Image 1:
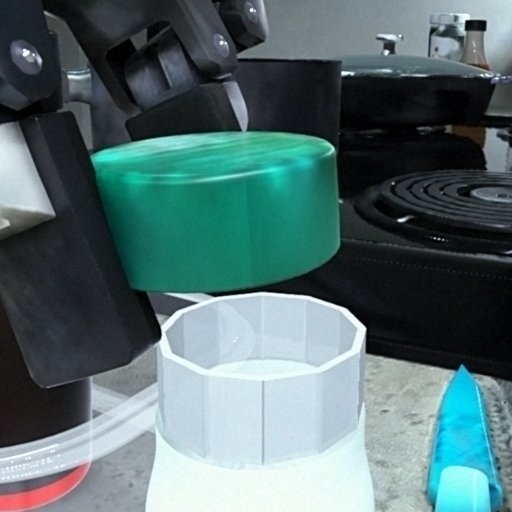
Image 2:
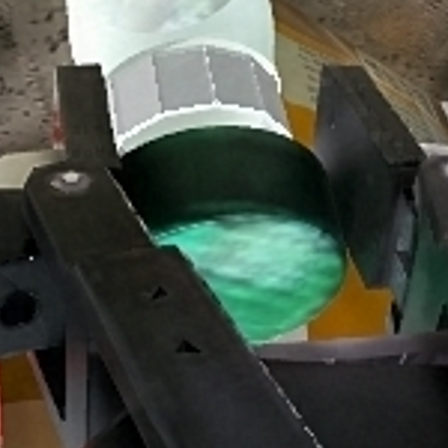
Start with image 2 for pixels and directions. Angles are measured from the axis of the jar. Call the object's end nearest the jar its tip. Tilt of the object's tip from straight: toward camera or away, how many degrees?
Away, 3°
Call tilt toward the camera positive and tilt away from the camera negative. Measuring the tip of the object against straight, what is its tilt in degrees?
-3°
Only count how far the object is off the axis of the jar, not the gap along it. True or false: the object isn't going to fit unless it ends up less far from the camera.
False
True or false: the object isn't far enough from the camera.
True
